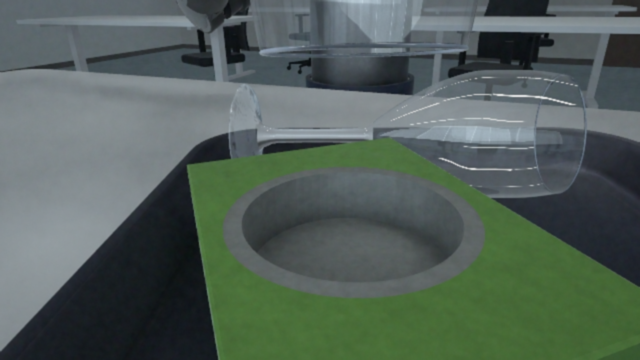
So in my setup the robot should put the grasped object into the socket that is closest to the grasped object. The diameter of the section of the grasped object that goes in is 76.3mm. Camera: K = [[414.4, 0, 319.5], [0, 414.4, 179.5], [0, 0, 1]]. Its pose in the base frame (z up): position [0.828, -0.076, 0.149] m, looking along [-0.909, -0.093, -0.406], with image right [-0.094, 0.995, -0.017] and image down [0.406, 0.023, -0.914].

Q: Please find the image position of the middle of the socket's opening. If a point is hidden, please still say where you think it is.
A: (350, 214)
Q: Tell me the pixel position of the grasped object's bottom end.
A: (361, 54)
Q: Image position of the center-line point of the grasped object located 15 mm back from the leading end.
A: (361, 8)
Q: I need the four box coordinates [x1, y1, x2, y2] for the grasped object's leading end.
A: [260, 48, 467, 57]
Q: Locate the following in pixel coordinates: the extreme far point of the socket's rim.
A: (352, 172)
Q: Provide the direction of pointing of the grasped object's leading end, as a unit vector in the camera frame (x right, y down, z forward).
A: [0.01, 0.97, 0.26]
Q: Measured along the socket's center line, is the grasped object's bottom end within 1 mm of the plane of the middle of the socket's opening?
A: No
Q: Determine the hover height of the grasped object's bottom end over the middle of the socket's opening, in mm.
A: 54.7 mm
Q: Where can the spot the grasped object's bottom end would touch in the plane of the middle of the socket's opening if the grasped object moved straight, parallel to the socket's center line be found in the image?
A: (358, 193)
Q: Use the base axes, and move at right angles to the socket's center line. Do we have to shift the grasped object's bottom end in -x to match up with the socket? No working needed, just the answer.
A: No
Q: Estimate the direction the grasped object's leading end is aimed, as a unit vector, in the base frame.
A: [0.16, 0.01, -0.99]
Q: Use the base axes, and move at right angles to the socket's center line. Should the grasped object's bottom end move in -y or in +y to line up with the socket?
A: -y
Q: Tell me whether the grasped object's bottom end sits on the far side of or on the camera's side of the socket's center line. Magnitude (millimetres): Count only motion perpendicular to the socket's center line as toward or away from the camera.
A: Far side, 17.5 mm
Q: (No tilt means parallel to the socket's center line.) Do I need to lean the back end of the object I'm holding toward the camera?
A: Yes.
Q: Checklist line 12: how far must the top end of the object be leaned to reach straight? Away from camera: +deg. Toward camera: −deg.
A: -9°
